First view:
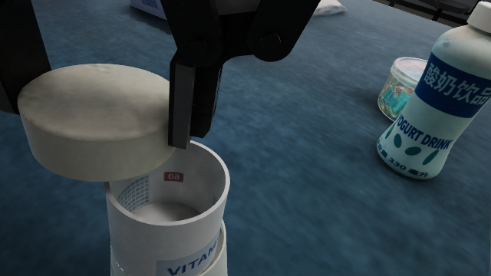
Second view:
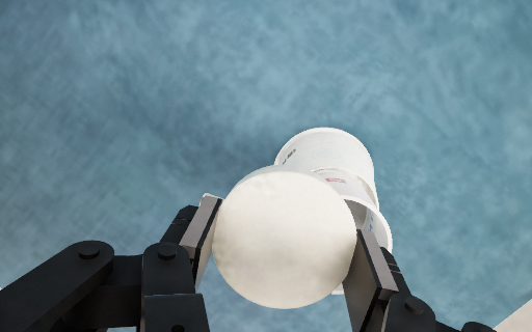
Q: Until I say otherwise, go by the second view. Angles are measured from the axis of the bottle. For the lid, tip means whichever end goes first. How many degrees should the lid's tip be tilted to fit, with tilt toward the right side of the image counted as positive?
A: 1.9°
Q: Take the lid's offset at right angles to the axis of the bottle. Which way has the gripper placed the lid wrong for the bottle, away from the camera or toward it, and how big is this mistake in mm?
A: Toward the camera, 16.9 mm.
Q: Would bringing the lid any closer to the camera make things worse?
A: Yes
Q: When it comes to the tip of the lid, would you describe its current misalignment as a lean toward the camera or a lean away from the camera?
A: Away
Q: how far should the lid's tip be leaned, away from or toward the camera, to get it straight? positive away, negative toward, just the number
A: -2.6°
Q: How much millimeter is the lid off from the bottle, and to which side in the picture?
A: 21.8 mm to the left
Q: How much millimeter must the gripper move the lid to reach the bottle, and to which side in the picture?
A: 21.8 mm to the right
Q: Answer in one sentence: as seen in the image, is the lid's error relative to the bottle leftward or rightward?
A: Its error is leftward.
